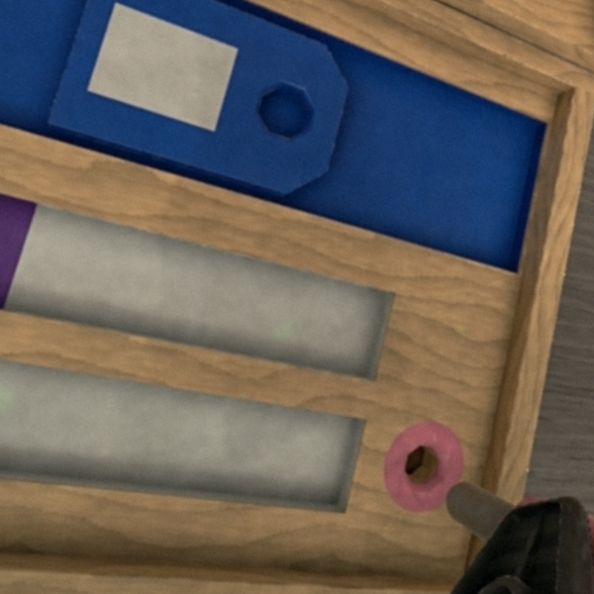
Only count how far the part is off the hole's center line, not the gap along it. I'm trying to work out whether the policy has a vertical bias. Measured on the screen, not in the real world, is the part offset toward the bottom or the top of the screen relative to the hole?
Top
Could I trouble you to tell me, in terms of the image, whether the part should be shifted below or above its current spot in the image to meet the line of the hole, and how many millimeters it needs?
Below, 1 mm
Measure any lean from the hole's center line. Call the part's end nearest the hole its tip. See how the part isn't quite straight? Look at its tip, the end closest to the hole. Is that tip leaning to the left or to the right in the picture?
Right
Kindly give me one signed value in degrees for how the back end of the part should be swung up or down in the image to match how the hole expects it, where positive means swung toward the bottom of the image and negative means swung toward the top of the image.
+4°
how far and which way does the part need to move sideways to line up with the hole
5 mm right
